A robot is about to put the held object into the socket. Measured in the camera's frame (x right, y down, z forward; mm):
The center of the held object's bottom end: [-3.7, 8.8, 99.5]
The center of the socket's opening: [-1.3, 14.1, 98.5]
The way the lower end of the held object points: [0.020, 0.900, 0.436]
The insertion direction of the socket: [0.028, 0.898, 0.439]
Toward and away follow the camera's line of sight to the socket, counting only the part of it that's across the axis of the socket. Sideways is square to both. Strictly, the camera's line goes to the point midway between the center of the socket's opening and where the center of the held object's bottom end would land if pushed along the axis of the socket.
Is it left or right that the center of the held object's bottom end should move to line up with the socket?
Right
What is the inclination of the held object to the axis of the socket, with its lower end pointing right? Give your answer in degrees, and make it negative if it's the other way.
-1
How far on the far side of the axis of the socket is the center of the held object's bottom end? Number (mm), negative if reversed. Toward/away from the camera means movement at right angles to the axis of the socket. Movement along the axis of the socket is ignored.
3.4
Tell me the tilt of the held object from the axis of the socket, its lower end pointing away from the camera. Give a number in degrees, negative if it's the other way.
0
